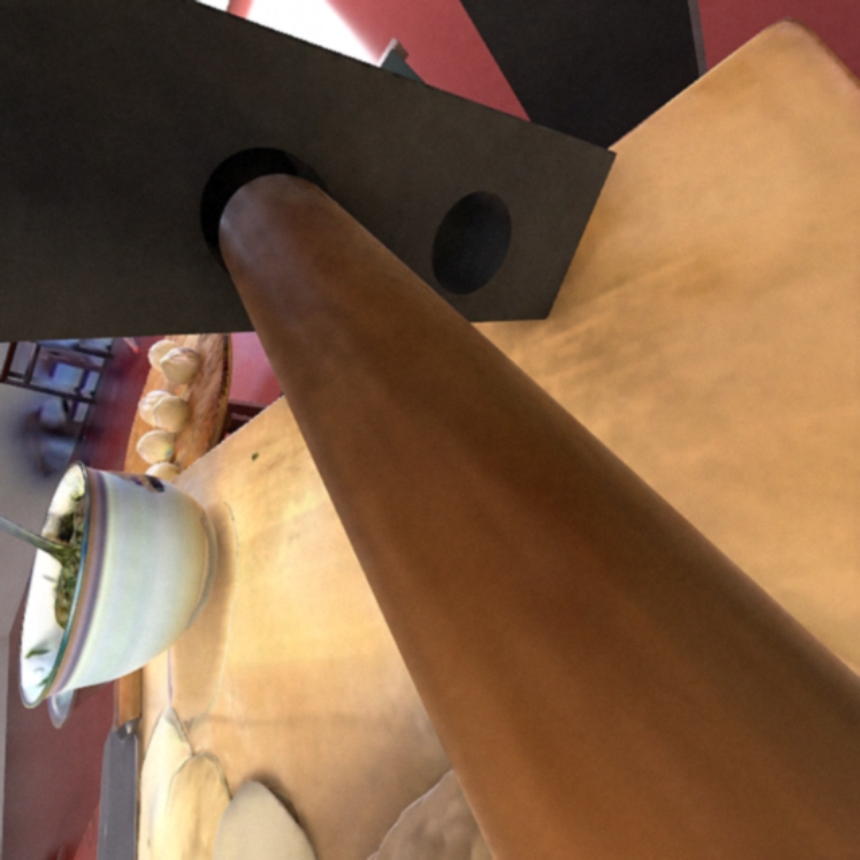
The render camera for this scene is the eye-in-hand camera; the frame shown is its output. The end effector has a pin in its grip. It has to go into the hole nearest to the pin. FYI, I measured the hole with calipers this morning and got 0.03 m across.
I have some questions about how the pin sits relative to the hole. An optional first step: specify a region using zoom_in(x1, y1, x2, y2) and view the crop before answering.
zoom_in(100, 70, 620, 590)
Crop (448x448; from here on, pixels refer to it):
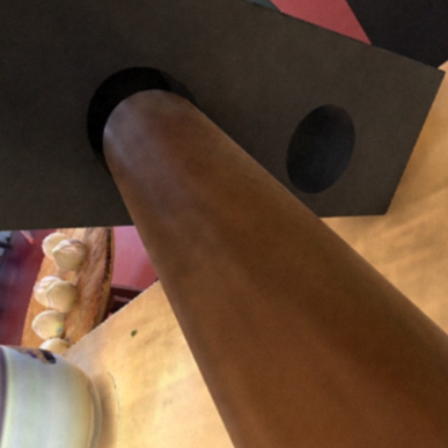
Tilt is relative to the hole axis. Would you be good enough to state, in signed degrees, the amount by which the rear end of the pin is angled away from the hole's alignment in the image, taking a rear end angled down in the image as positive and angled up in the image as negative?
+2.5°
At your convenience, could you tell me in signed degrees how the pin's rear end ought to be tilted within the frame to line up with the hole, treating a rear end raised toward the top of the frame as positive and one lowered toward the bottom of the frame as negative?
+2.5°
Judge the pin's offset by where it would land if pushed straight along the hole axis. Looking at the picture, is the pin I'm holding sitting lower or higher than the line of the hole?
lower
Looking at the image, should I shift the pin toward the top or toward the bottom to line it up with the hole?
Shift it toward the top of the image.
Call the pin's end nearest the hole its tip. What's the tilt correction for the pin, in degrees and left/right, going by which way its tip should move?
3.1° left
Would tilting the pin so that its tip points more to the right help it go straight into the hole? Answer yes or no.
no
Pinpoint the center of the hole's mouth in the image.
(151, 136)
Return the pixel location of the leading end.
(160, 149)
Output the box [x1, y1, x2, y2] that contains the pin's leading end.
[102, 88, 211, 198]
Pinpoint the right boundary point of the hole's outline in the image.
(205, 125)
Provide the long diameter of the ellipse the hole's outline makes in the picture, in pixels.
129 px
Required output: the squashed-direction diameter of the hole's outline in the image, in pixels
115 px
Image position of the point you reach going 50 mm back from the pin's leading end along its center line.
(238, 255)
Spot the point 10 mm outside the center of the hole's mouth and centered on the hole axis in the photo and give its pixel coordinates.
(164, 148)
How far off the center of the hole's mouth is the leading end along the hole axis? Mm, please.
3.3 mm
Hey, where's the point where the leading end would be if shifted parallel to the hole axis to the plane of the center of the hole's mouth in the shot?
(157, 145)
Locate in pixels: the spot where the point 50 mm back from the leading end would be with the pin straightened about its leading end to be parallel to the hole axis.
(251, 241)
